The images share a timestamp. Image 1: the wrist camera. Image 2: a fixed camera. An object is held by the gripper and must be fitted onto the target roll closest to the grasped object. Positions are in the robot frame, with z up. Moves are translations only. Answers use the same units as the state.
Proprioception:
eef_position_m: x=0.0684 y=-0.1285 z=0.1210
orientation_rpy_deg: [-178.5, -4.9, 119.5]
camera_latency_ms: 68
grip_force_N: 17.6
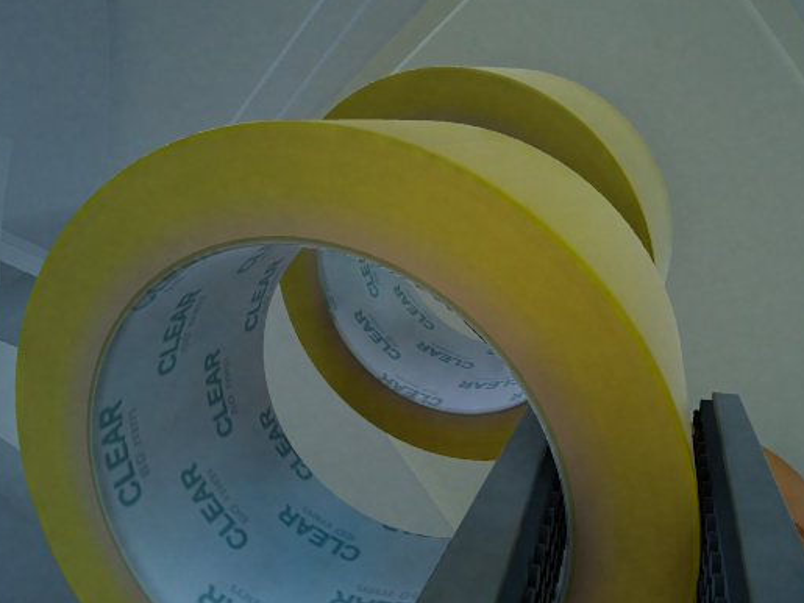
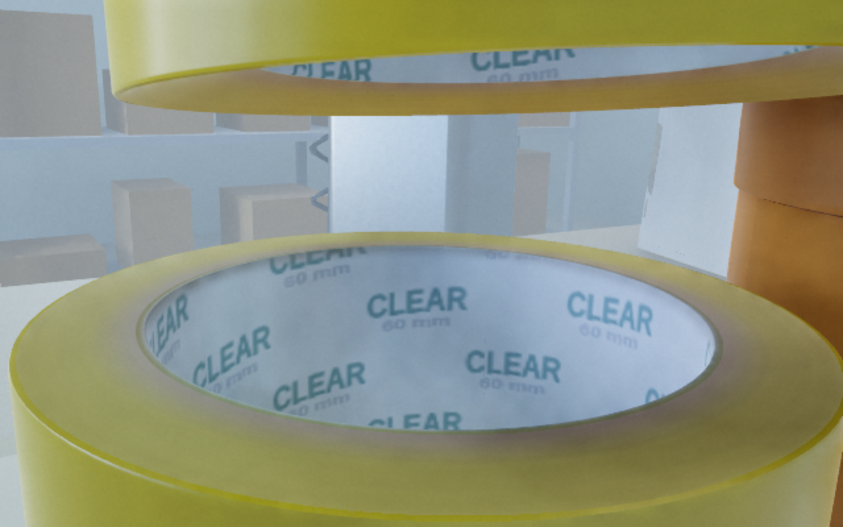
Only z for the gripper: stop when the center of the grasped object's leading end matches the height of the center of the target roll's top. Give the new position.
x=0.0684 y=-0.1285 z=0.0888
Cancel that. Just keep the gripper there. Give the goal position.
x=0.0684 y=-0.1285 z=0.1210
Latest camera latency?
68 ms
